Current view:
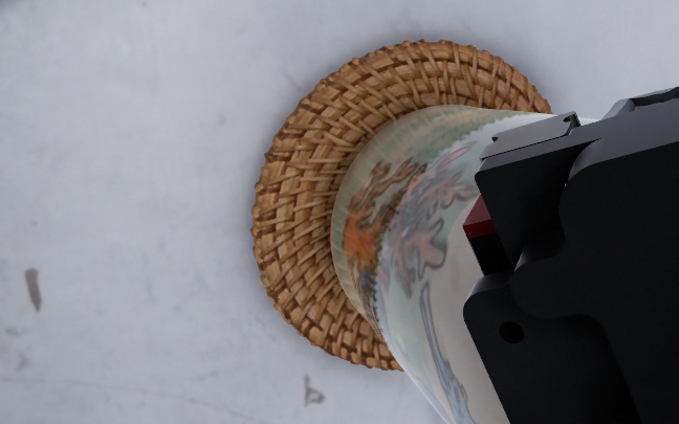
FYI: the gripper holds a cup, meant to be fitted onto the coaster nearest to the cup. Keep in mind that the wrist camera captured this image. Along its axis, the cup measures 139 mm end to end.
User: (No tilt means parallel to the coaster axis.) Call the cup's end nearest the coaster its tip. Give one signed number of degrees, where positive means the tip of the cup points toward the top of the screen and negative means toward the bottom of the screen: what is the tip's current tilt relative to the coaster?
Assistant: -4
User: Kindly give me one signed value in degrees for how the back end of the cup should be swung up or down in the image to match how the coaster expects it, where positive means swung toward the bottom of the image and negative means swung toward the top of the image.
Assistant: +4°
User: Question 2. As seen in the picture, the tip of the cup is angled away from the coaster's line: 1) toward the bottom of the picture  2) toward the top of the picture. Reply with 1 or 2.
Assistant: 1
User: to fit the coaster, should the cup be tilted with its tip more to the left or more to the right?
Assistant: right
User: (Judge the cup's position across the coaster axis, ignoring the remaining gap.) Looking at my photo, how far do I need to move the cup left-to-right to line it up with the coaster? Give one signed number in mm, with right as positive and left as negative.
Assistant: -5 mm
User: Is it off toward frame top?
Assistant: No
